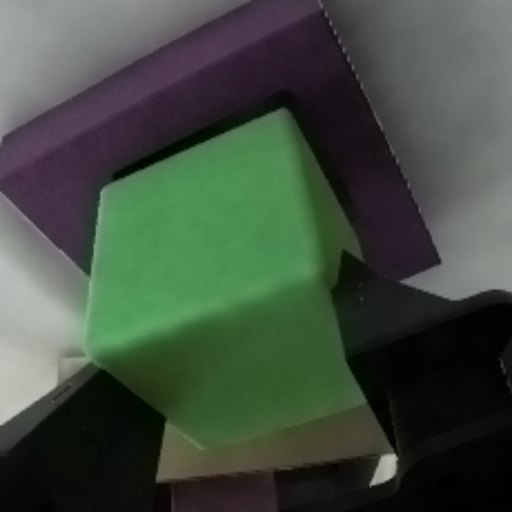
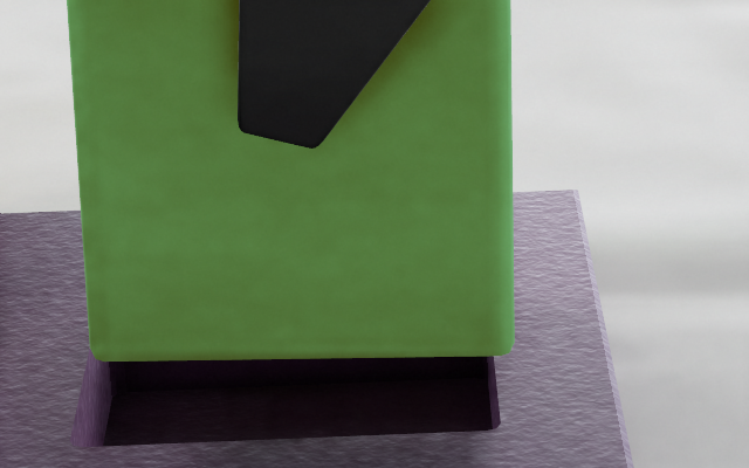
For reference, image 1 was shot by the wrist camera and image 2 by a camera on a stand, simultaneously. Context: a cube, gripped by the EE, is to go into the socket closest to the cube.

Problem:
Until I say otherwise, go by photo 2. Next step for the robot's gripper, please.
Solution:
Shift the cube 3.9 mm left and 1.4 mm toward the camera. Then slide it straight in.
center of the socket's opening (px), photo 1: (243, 197)
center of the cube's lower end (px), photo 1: (235, 213)
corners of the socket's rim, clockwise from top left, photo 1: (108, 175), (288, 86), (363, 218), (207, 284)
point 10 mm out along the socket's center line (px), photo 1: (246, 219)
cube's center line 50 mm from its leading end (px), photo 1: (249, 348)
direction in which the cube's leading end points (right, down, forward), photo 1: [-0.08, -0.64, 0.76]
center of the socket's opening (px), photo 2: (289, 351)
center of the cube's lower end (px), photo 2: (311, 285)
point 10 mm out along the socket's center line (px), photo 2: (286, 290)
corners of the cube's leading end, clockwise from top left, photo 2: (135, 220), (506, 214), (513, 360), (90, 366)
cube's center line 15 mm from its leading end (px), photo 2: (308, 191)
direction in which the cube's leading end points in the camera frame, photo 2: [0.03, 0.94, 0.35]
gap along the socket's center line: 9.9 mm
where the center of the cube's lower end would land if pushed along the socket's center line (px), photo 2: (315, 346)
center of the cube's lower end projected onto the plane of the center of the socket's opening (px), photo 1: (233, 192)
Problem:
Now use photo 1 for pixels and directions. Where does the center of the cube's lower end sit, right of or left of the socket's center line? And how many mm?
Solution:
left, 2.9 mm
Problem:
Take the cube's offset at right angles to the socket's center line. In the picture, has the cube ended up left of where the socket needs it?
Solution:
Yes
